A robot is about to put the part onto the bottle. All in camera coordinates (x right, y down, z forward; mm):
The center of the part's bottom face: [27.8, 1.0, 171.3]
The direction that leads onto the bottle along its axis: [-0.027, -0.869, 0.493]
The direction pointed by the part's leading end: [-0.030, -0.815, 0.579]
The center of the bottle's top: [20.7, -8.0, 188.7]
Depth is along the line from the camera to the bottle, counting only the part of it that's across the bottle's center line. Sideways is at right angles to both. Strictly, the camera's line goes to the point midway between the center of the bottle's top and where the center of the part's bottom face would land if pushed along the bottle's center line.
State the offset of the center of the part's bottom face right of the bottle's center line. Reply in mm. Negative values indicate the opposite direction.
+8.4
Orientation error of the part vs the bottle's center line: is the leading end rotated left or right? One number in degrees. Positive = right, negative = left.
-1.1
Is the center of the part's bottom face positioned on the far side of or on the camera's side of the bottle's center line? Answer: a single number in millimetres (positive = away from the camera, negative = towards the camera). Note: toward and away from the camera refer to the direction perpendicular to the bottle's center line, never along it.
-9.5
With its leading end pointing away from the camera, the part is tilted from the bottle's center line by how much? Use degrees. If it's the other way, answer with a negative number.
+5.7
